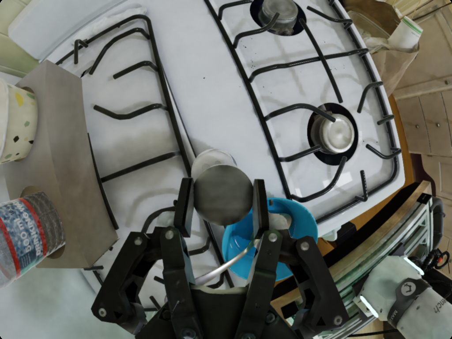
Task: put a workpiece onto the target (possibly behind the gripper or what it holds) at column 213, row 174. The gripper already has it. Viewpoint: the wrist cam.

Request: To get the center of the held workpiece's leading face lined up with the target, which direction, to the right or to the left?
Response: left
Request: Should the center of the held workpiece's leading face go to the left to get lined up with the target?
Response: yes
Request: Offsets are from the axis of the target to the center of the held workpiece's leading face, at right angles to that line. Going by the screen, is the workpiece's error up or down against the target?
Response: The error is down on the screen.
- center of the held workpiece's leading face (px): (223, 192)
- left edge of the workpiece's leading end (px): (194, 192)
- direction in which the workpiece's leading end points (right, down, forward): [-0.01, -0.09, 1.00]
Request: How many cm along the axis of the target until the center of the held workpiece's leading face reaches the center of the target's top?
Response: Can't tell exactly when looking along the axis: roughly 0.30 to 2.00 cm. A look from the side would settle it.
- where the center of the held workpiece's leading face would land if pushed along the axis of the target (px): (223, 188)
